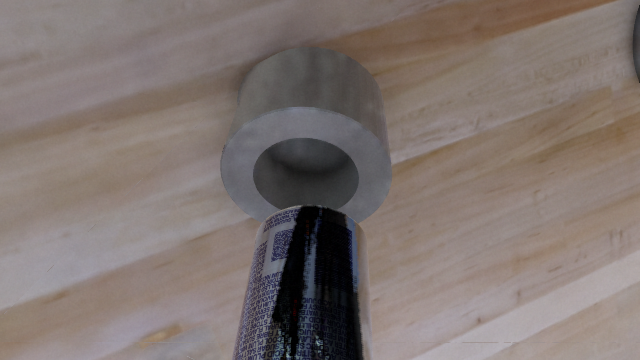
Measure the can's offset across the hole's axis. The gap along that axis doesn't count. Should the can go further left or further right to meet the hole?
left
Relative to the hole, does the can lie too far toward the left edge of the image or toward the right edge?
It lies too far toward the right edge.
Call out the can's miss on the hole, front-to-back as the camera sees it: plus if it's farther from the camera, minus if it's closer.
+6.7 mm
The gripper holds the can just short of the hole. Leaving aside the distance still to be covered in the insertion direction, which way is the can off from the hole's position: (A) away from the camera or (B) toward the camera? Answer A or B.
A
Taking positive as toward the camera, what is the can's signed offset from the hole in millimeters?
-6.7 mm
